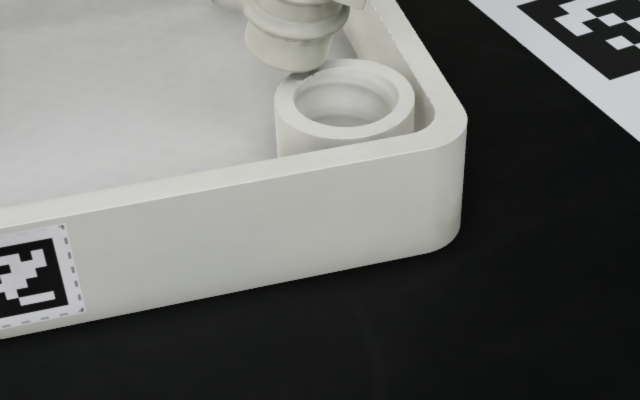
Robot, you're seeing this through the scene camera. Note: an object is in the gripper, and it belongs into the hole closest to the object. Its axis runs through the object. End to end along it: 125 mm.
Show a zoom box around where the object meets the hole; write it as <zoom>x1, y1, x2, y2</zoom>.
<zoom>170, 0, 510, 340</zoom>
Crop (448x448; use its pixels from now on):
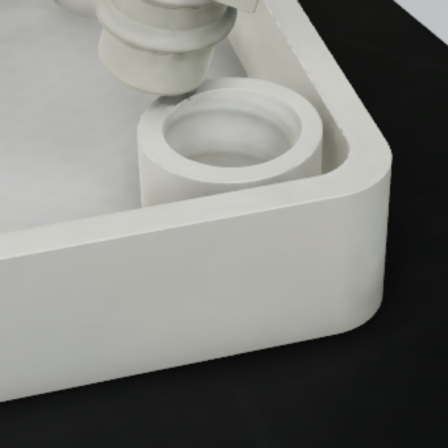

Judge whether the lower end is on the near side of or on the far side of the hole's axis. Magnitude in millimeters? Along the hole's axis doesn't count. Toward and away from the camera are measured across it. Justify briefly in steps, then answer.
Lower end at (151, 64), hole at (232, 126)
Gap along the axis ≈ 4.8 mm
Pushed straight in, it lands at (152, 86)
Its miss has a component of 43.7 px to the far side
Scale that way ≈ 3.09 px/mm
Offset = 43.7 / 3.09 = 14.1 mm
So: far side, 14.1 mm

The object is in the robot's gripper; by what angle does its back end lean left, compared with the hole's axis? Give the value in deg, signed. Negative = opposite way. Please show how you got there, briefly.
Lower end at (151, 64)
10 mm back along its center line: (164, 18)
If it were straight, that would be at (148, 15)
The difference has a component of 15.5 px right
At about 5.64 px/mm, that's 15.5 / 5.64 = 2.7 mm
Its back end leans asin(2.7 / 10) = 16° that way, so its lower end points left
So: -16

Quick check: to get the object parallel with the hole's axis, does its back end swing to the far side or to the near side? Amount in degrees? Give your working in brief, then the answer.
Lower end at (151, 64)
10 mm back along its center line: (164, 18)
If it were straight, that would be at (148, 15)
The difference has a component of 1.8 px to the near side
At about 2.87 px/mm, that's 1.8 / 2.87 = 0.6 mm
Its back end leans asin(0.6 / 10) = 3° that way, so its lower end points to the far side
So: far side, 3°

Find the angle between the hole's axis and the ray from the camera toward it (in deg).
56°
